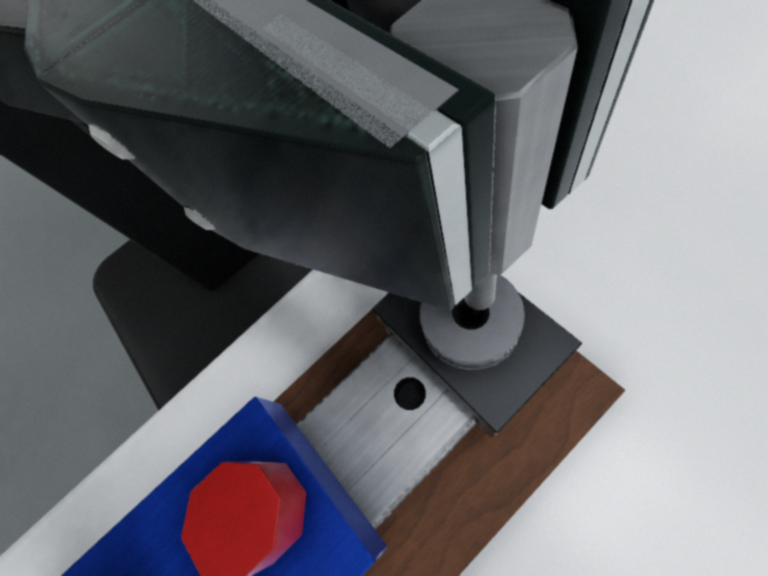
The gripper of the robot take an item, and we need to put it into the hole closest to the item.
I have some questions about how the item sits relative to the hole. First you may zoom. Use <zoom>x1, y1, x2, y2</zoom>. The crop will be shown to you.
<zoom>430, 280, 530, 380</zoom>
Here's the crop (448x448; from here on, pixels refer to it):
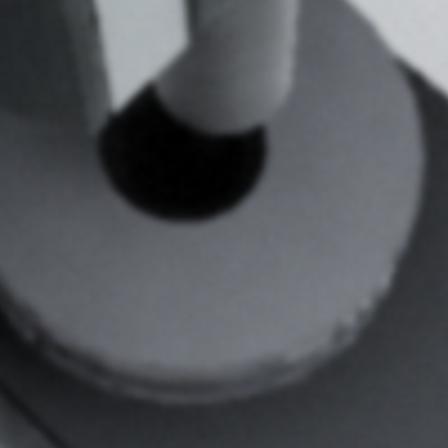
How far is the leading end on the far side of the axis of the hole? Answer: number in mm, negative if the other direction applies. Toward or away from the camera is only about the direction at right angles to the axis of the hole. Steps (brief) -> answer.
Leading end at (221, 78), hole at (182, 143)
Gap along the axis ≈ 12.6 mm
Pushed straight in, it lands at (213, 168)
Its miss has a component of 21.8 px to the near side
Scale that way ≈ 18.26 px/mm
Offset = 21.8 / 18.26 = 1.2 mm
Answer: -1.2
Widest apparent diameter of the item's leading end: 136 px
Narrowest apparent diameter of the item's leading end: 123 px
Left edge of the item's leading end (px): (154, 75)
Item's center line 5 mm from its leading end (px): (221, 36)
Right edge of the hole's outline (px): (254, 149)
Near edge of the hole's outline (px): (178, 211)
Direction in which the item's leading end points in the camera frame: [0.22, 0.39, 0.90]
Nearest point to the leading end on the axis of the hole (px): (185, 52)
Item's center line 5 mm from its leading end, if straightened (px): (225, 36)
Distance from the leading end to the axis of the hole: 2.0 mm
